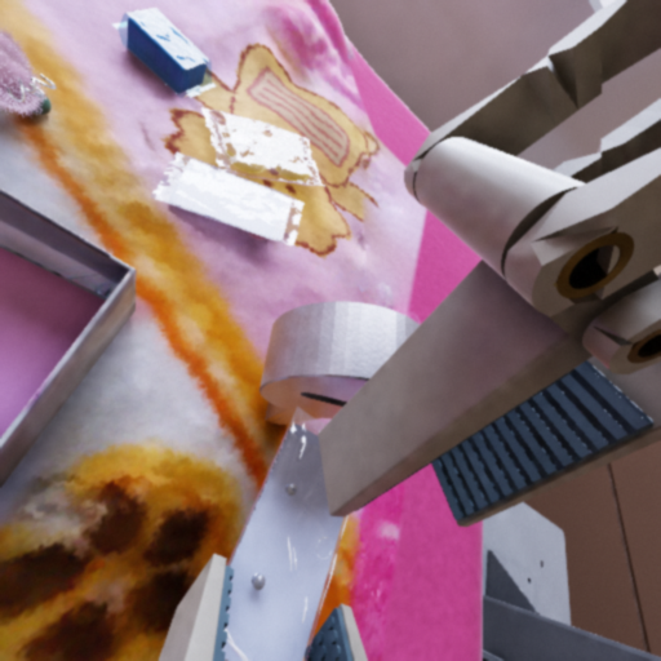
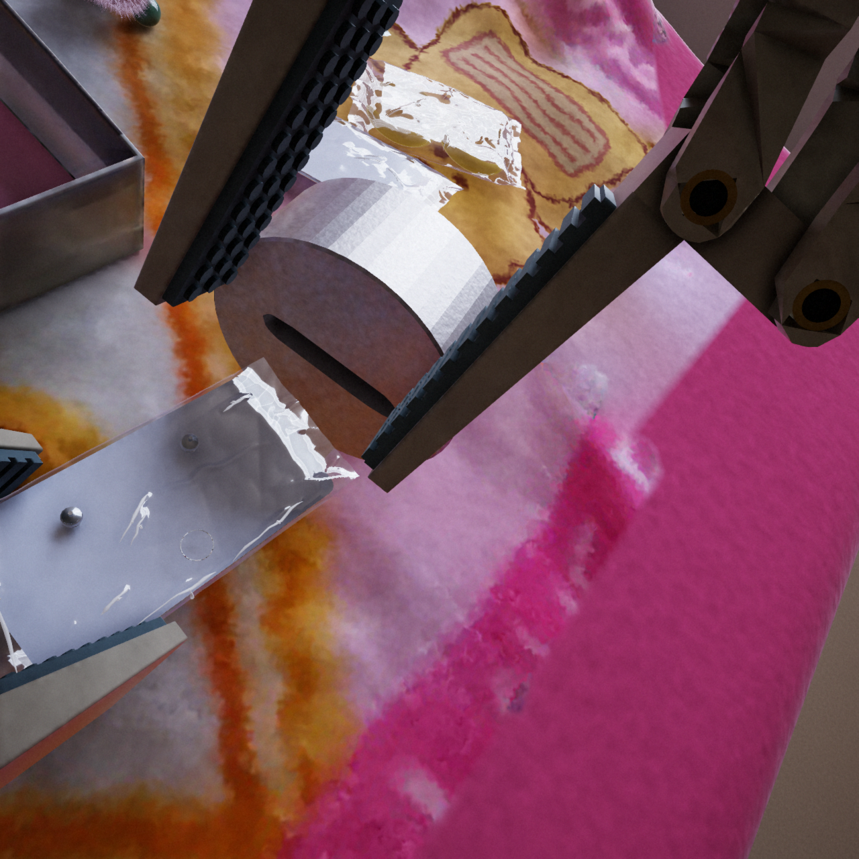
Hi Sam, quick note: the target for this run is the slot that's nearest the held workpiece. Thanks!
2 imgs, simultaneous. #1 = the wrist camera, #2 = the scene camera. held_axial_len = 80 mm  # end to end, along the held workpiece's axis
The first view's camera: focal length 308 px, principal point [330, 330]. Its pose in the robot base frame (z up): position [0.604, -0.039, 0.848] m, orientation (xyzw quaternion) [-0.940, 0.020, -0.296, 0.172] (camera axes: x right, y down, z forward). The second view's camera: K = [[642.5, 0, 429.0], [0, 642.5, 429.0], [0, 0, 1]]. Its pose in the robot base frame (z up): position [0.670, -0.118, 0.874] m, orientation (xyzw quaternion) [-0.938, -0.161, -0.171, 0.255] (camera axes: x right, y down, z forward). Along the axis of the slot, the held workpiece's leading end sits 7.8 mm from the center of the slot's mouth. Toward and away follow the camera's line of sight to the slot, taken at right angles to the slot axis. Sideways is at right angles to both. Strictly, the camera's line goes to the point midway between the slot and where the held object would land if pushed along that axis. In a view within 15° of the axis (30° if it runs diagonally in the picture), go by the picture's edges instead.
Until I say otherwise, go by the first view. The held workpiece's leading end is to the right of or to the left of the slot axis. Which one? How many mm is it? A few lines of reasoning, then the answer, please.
Leading end at [333, 427], slot at [343, 404]
Gap along the axis ≈ 7.8 mm
Pushed straight in, it lands at [334, 409]
Its miss has a component of 8.1 px to the left
Scale that way ≈ 2.39 px/mm
Offset = 8.1 / 2.39 = 3.4 mm
Answer: left, 3.4 mm
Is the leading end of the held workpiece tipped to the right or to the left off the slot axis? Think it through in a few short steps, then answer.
Leading end at [333, 427]
50 mm back along its center line: [282, 567]
If it were straight, that would be at [320, 574]
The difference has a component of 37.3 px to the left
At about 2.91 px/mm, that's 37.3 / 2.91 = 12.8 mm
Its back end leans asin(12.8 / 50) = 15° that way, so its leading end points to the right
Answer: right
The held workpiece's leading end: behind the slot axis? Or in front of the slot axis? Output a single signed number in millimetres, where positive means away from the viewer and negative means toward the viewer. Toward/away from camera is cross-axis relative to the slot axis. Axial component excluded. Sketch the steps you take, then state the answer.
The first view: leading end at [333, 427], slot at [343, 404]
The second view: leading end at [311, 416], slot at [330, 367]
Let g be the gap along the axis, d the offset away from the first view's camera, and s the offset to the right in the first view
s ≈ -3.4 mm
In the first view it looks 10.1 mm out along the axis: 0.97 g + 0.24 d = 10.1
In the second view it looks 4.3 mm across the axis (right is positive): 0.65 d + 0.76 s = 4.3
Solving: g = 7.8 mm, d = 10.6 mm
Answer: 10.6
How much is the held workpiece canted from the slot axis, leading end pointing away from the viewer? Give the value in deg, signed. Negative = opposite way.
8
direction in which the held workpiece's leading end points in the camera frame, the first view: [0.34, -0.77, 0.54]
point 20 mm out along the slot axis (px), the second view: [281, 423]
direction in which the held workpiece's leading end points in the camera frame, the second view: [0.67, -0.49, 0.56]
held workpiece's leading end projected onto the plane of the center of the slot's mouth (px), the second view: [328, 395]
